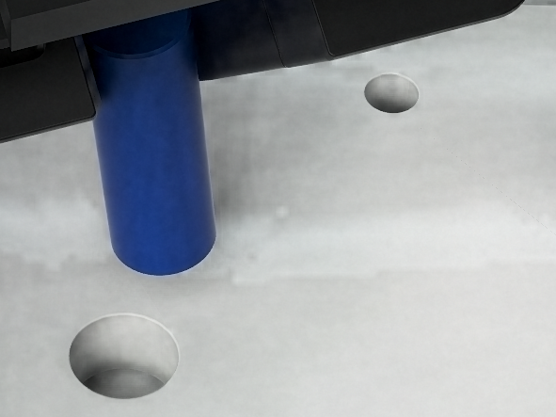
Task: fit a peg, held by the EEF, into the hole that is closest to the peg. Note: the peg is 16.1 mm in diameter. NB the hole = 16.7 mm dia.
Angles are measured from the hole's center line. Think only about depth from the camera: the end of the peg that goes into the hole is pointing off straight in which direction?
Away from the camera
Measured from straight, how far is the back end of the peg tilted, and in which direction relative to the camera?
2°, toward the camera
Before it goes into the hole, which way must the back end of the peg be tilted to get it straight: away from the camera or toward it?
The back end must be tilted 2° away from the camera.
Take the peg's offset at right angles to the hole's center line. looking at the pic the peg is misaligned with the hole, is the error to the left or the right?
to the right
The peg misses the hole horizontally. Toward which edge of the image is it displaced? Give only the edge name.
right
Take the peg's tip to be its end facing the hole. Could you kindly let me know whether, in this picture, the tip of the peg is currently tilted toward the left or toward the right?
The tip is tilted toward the right.
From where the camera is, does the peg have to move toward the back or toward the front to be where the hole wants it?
front
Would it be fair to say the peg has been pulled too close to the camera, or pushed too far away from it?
pushed
